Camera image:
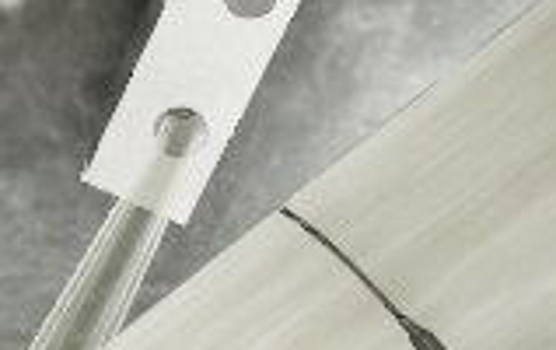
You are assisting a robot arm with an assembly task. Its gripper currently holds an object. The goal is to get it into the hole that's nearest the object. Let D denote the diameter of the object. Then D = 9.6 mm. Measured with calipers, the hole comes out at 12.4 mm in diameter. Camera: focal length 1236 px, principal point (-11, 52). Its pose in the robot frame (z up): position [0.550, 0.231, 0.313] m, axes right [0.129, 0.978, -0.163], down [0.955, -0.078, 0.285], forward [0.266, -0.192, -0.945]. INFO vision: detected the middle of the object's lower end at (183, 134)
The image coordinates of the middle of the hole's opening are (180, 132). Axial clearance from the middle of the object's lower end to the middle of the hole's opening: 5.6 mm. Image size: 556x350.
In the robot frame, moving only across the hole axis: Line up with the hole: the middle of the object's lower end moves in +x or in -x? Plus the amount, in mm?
+x, 2 mm
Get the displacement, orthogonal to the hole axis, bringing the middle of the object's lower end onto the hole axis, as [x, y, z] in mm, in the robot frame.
[1.6, -1.0, 0.0]
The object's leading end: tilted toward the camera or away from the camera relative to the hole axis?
away
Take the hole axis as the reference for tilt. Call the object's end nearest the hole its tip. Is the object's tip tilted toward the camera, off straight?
No.
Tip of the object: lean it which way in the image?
Left
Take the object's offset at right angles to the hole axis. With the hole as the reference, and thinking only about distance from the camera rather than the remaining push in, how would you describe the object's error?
Closer to the camera than the target
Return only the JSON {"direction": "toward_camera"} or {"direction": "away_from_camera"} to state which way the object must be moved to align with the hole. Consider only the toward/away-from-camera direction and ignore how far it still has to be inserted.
{"direction": "away_from_camera"}
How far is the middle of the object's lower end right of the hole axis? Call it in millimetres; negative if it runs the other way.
1
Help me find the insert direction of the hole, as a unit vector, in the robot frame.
[0.00, 0.00, -1.00]
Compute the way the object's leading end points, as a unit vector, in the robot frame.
[0.09, 0.12, -0.99]
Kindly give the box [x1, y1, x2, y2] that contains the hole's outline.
[152, 106, 208, 158]
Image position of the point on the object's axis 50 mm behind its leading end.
(144, 208)
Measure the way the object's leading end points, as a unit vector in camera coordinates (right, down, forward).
[0.29, -0.21, 0.93]
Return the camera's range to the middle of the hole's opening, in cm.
28.1 cm
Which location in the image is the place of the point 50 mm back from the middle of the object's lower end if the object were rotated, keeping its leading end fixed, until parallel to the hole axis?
(179, 230)
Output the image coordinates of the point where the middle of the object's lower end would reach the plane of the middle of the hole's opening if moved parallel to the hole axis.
(184, 125)
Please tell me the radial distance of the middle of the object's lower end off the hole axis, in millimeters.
2 mm
